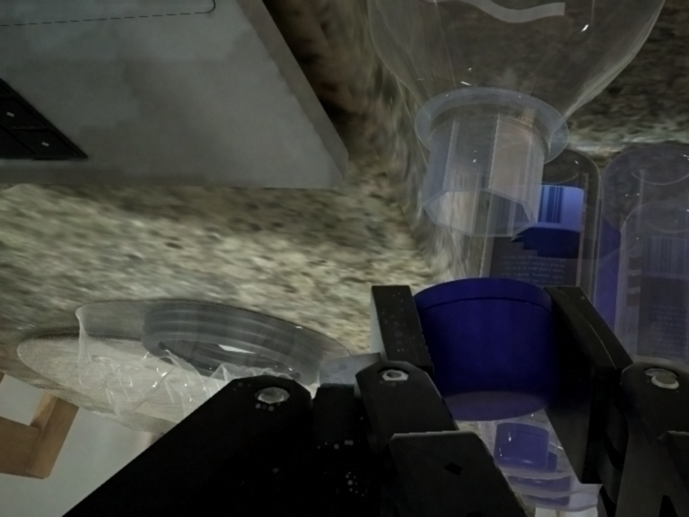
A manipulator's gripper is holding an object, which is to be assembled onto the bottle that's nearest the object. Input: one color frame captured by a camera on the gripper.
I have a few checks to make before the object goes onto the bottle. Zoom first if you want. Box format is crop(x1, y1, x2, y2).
crop(319, 90, 689, 460)
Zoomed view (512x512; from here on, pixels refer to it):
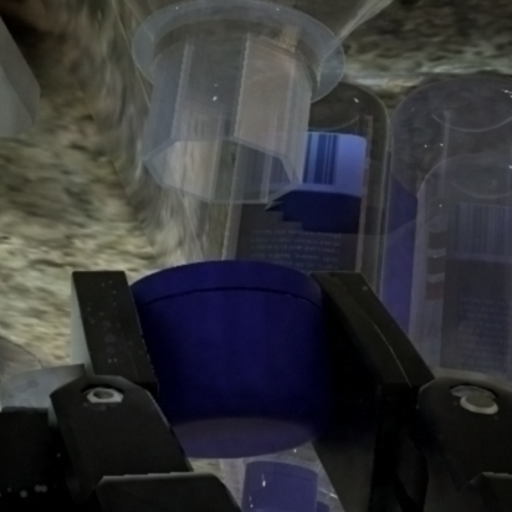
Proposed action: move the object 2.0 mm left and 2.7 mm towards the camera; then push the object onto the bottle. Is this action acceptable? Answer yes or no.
No. Swing the object's rear end 11° left and 2° away from the camera, pivoting on its leading end. Then make that move, and guide it straight on.
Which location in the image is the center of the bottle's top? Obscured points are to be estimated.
(220, 171)
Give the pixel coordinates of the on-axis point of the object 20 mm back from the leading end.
(228, 434)
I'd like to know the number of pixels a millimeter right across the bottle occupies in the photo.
6.8
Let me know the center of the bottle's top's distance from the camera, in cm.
17.3 cm
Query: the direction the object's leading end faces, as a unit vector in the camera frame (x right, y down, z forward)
[-0.01, -0.91, 0.42]
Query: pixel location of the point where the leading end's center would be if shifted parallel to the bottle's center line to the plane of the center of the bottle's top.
(233, 181)
